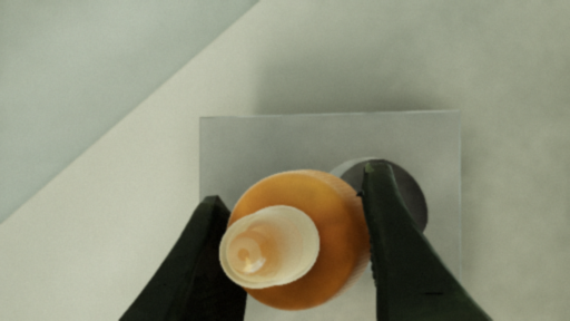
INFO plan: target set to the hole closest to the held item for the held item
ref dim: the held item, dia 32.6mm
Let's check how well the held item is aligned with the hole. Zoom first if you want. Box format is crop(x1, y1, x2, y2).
crop(160, 21, 460, 321)
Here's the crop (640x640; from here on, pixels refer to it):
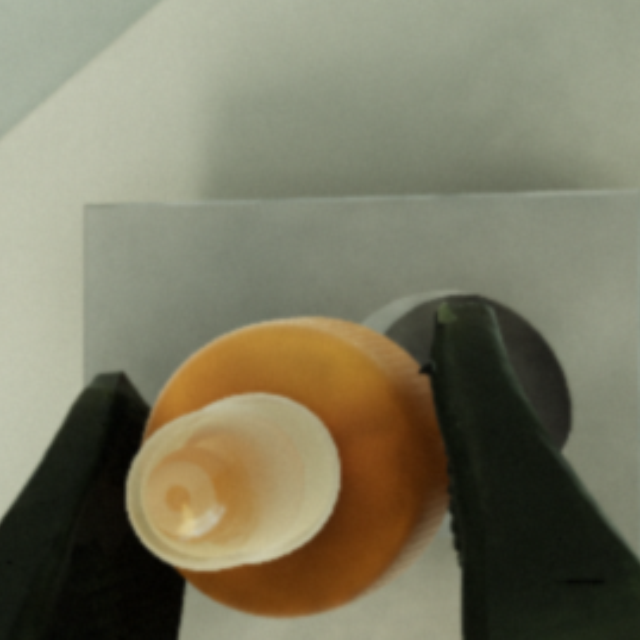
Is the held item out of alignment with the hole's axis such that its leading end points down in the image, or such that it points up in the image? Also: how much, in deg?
5° down
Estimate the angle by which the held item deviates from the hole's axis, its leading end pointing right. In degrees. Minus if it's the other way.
1
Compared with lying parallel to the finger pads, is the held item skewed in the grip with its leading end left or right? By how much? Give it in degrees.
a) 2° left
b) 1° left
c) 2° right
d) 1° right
c
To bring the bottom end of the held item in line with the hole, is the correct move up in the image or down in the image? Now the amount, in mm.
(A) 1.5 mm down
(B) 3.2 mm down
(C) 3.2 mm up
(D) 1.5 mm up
C
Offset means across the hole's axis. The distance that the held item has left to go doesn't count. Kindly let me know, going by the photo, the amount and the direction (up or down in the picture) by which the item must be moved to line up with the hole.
Up, 3.2 mm
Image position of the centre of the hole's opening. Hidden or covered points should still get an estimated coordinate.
[444, 414]
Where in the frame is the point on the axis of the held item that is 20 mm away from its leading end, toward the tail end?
[268, 463]
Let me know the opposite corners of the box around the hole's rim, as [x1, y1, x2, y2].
[323, 290, 571, 538]
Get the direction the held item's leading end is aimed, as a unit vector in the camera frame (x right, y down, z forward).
[0.27, 0.10, 0.96]
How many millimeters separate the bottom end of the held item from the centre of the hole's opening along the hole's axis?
Hard to tell from nearly end-on: roughly 12 to 29 mm. A side view would help.
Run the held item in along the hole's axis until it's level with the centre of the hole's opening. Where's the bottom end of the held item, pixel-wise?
[358, 435]
